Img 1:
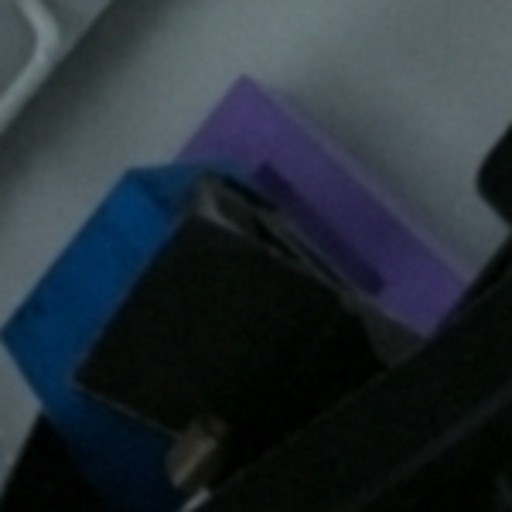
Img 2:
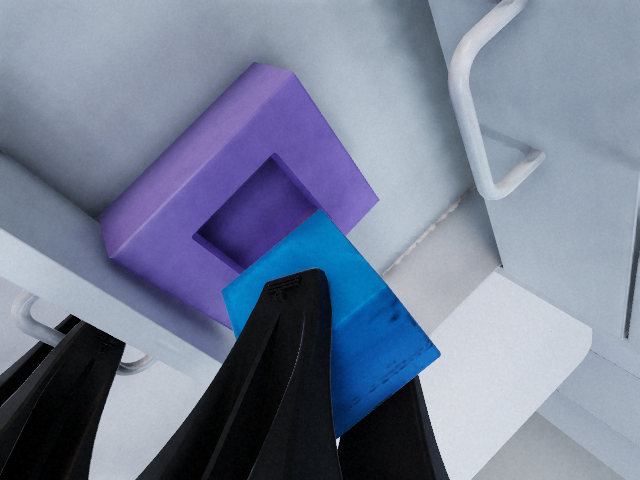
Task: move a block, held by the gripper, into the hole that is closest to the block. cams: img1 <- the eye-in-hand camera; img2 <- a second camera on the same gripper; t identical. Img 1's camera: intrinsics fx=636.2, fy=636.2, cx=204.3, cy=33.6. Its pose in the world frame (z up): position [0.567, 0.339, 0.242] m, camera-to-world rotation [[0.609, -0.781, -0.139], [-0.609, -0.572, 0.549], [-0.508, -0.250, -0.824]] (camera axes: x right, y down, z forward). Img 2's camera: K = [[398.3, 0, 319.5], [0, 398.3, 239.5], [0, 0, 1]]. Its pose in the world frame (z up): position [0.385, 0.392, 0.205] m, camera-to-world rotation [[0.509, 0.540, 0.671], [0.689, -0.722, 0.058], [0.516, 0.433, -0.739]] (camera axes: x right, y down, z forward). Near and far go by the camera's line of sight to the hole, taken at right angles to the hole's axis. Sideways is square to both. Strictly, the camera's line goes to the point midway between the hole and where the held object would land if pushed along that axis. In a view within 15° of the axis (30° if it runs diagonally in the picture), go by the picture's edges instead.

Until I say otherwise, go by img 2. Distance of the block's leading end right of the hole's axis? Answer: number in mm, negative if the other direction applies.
-6

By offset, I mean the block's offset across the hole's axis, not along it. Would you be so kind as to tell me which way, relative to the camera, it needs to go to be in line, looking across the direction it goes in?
Toward the camera

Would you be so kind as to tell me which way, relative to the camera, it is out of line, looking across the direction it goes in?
Away from the camera

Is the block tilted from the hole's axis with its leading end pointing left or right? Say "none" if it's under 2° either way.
Right

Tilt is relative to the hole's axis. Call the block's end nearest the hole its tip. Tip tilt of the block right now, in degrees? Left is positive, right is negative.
-9°

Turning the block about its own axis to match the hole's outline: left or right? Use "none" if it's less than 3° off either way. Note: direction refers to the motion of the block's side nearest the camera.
none

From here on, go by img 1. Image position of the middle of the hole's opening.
[268, 278]

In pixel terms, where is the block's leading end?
[235, 292]

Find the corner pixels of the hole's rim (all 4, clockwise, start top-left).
[265, 159], [386, 283], [272, 411], [170, 274]

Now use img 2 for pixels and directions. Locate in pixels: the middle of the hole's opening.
[268, 227]

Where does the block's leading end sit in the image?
[304, 282]

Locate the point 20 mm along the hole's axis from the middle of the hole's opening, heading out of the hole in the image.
[288, 246]

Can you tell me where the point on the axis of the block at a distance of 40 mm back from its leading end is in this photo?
[347, 354]

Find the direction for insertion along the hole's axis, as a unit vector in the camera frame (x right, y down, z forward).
[-0.52, -0.43, 0.74]

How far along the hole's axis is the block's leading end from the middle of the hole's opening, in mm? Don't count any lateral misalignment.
37 mm

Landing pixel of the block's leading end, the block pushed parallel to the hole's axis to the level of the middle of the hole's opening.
[266, 242]

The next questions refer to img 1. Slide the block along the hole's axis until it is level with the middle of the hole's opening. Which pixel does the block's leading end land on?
[292, 281]
